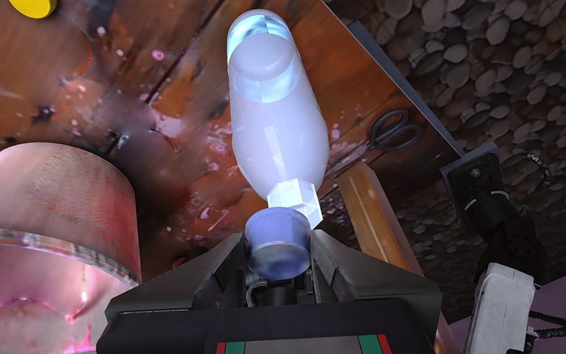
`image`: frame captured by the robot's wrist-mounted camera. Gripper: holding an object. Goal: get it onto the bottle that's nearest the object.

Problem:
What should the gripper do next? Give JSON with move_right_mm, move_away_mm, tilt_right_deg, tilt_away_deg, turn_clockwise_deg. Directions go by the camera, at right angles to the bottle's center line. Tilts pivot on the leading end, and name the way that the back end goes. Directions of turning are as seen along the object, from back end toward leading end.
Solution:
{"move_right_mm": 10.4, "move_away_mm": -1.5, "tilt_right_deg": 5, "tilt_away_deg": 5, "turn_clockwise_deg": 0}
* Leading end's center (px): (278, 229)
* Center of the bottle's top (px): (297, 219)
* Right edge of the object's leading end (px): (310, 225)
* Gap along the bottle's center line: 2.8 mm
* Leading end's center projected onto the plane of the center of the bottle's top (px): (277, 225)
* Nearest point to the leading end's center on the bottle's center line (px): (297, 224)
